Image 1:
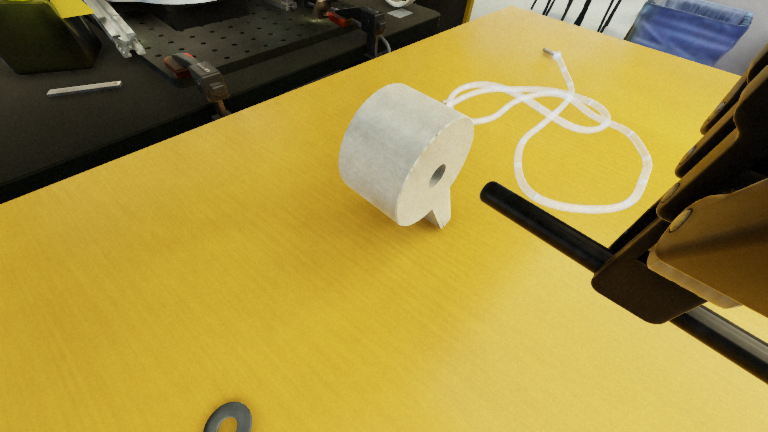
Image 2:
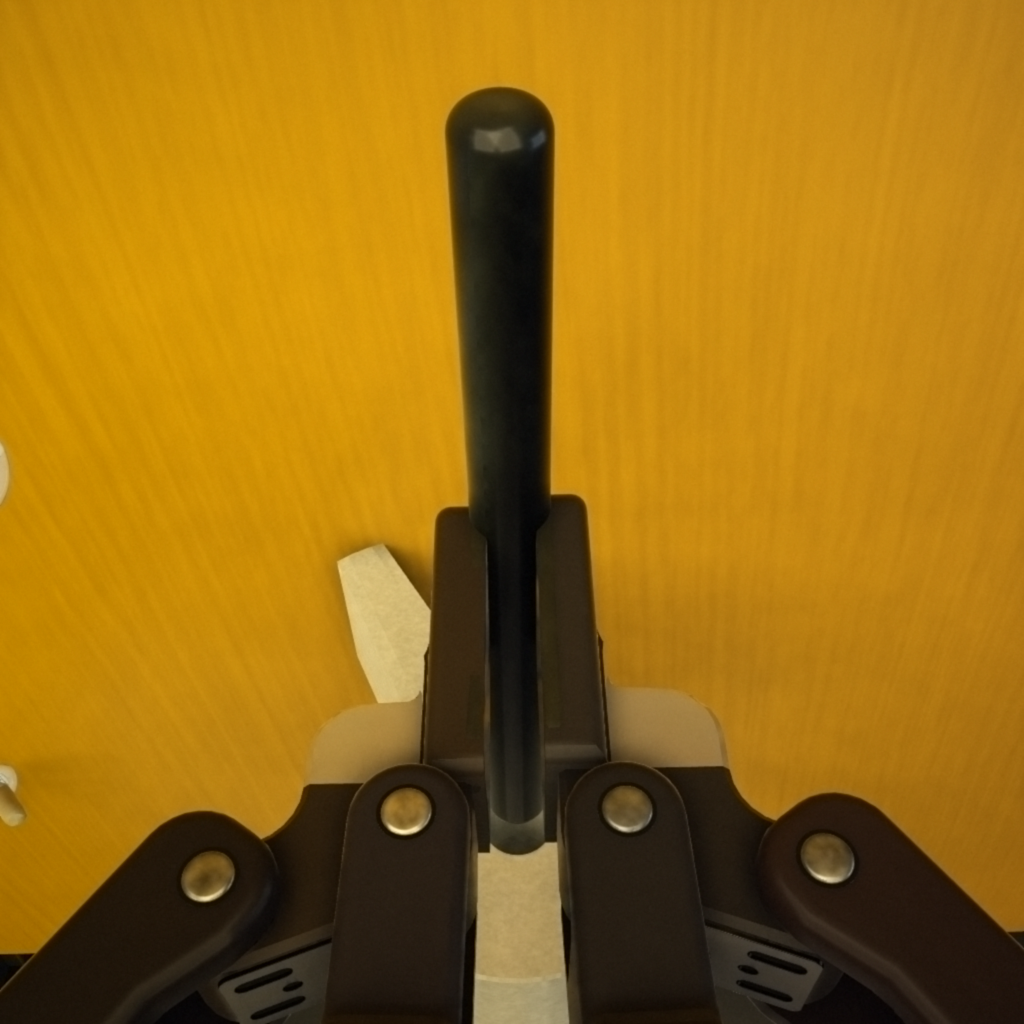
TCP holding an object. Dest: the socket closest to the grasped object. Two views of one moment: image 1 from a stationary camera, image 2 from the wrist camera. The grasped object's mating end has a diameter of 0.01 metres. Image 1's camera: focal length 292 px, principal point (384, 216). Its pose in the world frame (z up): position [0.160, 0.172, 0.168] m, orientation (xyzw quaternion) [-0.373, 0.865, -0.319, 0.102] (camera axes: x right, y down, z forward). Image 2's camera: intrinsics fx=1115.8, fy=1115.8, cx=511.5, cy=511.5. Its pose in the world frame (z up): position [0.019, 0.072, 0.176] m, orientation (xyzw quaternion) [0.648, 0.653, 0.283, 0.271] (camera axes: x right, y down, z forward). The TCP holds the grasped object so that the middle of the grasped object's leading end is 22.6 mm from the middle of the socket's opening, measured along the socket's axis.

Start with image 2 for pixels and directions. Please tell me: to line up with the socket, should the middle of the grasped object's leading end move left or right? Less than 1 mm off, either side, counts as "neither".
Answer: neither
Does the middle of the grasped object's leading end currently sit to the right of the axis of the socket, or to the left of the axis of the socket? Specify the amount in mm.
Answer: right, 0.1 mm
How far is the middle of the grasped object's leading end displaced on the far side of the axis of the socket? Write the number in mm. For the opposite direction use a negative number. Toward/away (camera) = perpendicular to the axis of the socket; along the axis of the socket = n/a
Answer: -8.6
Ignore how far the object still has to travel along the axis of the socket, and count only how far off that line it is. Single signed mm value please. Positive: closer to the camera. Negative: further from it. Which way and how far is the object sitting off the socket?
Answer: 8.6
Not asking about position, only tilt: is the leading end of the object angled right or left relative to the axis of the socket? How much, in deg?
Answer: left, 1 degree
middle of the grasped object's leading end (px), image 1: (483, 188)
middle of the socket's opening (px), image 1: (437, 176)
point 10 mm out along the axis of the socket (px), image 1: (454, 187)
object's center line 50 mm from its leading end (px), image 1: (603, 263)
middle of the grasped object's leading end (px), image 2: (517, 803)
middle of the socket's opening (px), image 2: (517, 822)
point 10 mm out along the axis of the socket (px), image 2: (516, 795)
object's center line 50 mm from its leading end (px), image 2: (512, 617)
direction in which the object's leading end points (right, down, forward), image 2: [0.02, 0.69, 0.72]
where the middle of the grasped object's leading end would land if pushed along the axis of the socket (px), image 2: (520, 865)
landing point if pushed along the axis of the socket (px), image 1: (440, 162)
